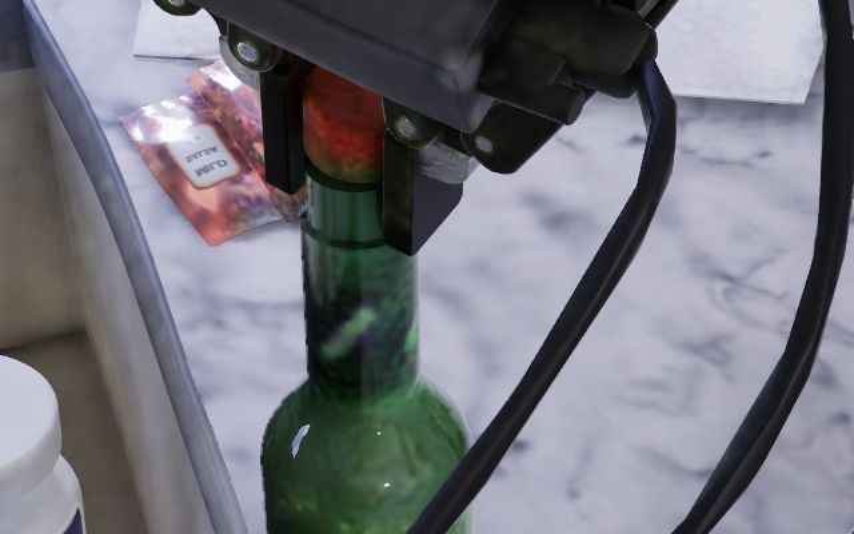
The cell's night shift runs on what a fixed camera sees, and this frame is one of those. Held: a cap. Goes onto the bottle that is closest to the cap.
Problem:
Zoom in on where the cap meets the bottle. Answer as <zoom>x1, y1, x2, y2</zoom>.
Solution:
<zoom>250, 60, 440, 250</zoom>
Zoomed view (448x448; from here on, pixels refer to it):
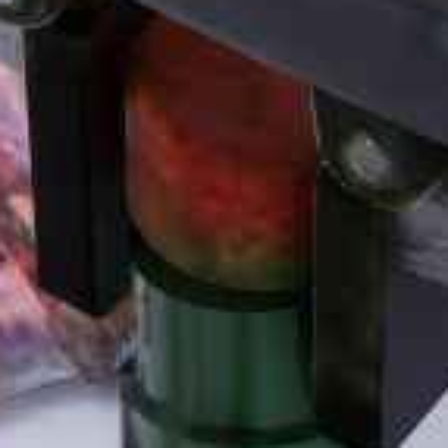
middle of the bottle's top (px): (252, 238)
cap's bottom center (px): (269, 187)
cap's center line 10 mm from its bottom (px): (269, 109)
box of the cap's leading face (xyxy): [126, 83, 413, 294]
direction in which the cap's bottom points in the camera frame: [-0.01, 0.66, 0.75]
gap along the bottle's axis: 4.0 mm
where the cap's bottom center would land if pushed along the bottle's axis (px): (270, 224)
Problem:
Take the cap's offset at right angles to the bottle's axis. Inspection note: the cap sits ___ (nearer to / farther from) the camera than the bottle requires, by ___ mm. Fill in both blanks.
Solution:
Farther from, 2.0 mm
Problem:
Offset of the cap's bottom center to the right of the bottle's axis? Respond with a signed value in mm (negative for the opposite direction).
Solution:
1.7
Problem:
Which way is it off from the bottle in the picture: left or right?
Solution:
Right
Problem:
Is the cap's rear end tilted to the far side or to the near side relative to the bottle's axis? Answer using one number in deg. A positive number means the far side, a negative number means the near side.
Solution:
-12
